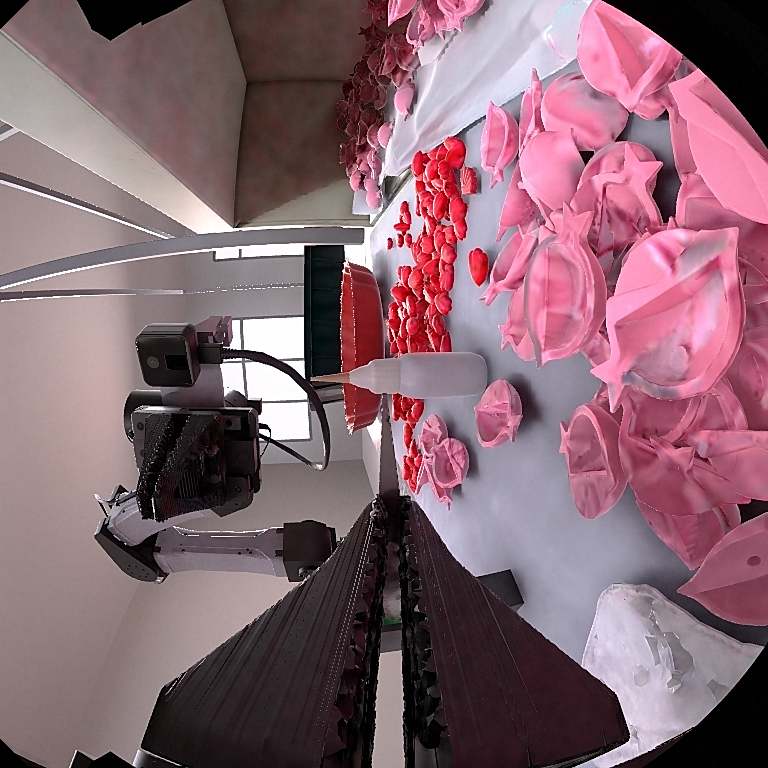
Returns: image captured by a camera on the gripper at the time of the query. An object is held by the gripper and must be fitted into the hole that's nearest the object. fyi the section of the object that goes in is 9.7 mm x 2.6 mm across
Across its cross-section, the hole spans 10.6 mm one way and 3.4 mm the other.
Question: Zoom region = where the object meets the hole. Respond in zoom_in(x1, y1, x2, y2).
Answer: zoom_in(330, 570, 430, 670)
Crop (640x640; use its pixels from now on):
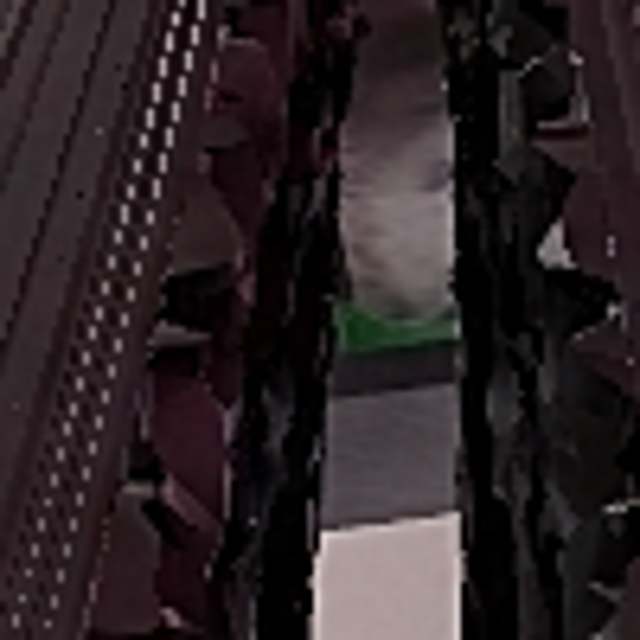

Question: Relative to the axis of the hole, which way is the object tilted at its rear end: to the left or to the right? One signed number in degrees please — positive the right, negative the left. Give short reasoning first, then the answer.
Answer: Leading end at x=419, y=311
30 mm back along its center line: x=410, y=134
If it were straight, that would be at x=465, y=150
The difference has a component of 57.2 px to the left
At about 16.78 px/mm, that's 57.2 / 16.78 = 3.4 mm
Its rear end leans asin(3.4 / 30) = 7° that way, so its leading end points to the right
Final answer: -7

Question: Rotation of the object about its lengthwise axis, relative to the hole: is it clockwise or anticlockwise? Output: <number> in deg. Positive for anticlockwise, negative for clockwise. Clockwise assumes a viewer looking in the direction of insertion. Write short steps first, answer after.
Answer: Across its leading end, its midline runs from x=375, y=313 to x=464, y=309
Matched to the hole, that would run from x=375, y=318 to x=463, y=304
So it's rolled about 9° clockwise
Final answer: -9

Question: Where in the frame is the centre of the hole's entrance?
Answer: x=419, y=318

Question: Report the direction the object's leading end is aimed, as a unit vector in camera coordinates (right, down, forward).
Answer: [0.04, 0.86, 0.51]

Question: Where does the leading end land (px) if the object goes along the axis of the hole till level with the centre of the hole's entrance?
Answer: x=417, y=318
